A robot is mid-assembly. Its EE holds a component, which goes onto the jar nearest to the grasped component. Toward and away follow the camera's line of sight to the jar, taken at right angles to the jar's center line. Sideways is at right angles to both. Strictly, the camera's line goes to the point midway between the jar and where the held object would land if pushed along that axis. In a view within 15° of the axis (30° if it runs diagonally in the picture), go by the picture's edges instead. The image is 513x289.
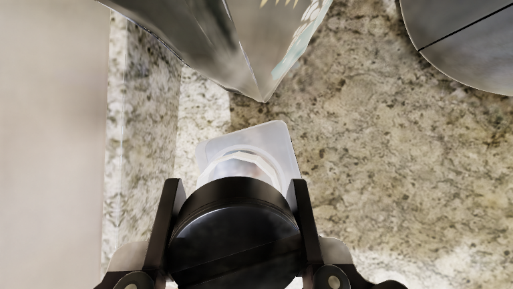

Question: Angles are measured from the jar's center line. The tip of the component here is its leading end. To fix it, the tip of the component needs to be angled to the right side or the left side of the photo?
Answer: It needs to be angled to the right side.
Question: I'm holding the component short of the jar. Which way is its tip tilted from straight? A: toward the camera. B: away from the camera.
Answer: A
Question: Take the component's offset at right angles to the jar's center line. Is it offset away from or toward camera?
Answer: Away
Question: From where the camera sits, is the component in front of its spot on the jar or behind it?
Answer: behind
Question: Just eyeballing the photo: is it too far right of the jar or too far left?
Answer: It's too far right.
